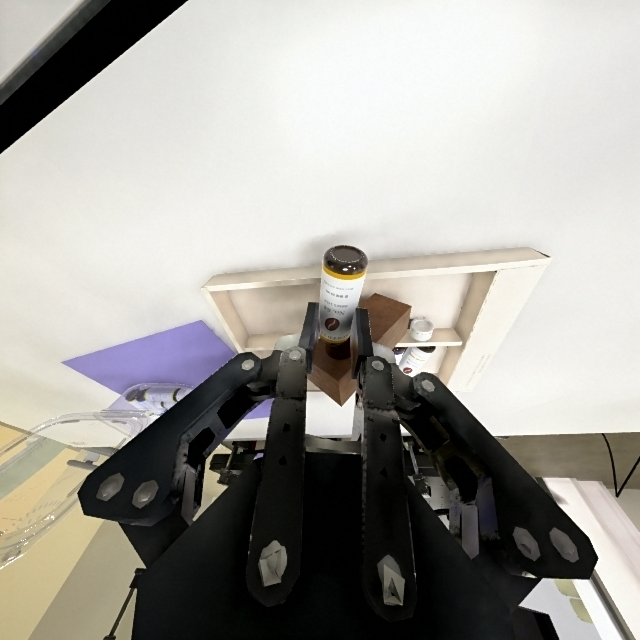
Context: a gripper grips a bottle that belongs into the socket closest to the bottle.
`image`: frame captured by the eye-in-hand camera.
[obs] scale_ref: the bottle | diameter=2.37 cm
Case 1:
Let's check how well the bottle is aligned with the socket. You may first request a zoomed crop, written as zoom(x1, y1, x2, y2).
zoom(240, 170, 440, 370)
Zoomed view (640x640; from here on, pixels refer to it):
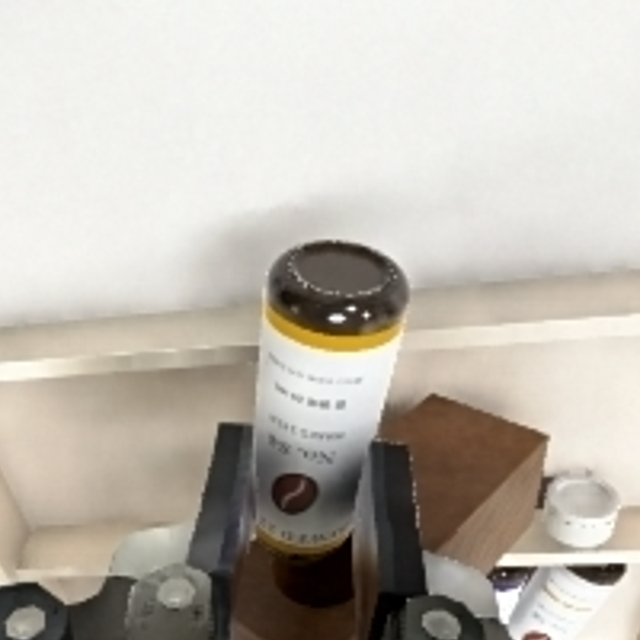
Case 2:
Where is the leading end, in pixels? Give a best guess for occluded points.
(296, 538)
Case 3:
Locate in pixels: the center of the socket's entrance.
(321, 566)
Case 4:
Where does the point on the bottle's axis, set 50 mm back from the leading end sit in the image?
(325, 365)
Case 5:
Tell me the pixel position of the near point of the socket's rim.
(326, 606)
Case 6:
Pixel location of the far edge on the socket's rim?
(317, 530)
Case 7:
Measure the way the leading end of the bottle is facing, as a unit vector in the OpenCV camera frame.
[-0.06, 0.68, 0.73]
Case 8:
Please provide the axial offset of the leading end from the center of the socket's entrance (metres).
0.0088 m
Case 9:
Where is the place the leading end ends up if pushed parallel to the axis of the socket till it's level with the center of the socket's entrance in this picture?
(299, 563)
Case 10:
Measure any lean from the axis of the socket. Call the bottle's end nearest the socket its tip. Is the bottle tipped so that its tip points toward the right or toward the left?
Its tip points toward the left.
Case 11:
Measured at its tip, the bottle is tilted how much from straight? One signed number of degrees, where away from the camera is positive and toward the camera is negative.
+7°
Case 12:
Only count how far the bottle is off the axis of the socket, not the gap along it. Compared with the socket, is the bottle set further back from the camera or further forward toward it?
Further back
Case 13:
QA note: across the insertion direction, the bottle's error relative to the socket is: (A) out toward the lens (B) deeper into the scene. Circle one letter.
B
